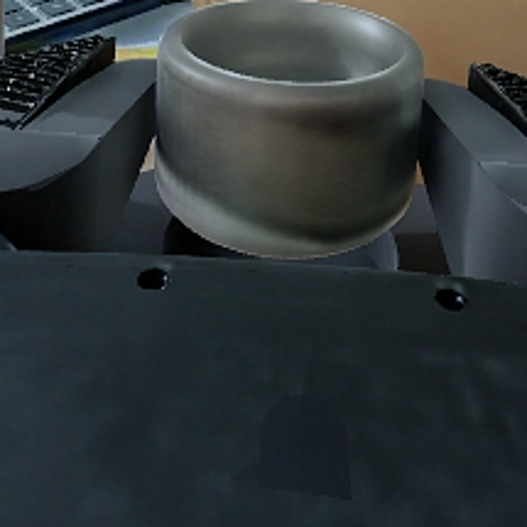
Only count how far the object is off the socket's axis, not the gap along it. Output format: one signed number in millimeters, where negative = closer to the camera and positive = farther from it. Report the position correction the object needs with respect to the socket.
14.8
